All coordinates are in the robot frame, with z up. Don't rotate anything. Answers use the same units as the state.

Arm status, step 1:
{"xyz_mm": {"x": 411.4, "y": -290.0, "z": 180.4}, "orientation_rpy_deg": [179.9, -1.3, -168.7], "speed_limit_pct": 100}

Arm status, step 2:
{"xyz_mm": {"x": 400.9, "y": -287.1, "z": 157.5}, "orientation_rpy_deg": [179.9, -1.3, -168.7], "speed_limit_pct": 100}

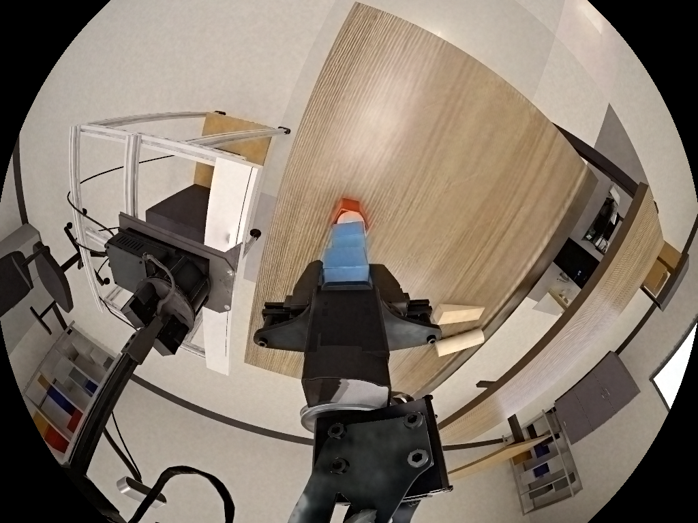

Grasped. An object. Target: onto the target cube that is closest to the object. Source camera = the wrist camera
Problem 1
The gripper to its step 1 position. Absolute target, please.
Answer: {"x": 411.4, "y": -290.0, "z": 180.4}
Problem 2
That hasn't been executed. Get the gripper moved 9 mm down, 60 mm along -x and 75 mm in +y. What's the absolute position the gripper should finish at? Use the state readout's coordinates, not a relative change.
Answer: {"x": 340.9, "y": -212.1, "z": 148.5}
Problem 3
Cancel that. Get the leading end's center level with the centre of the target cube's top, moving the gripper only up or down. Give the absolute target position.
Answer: {"x": 400.9, "y": -287.1, "z": 132.7}
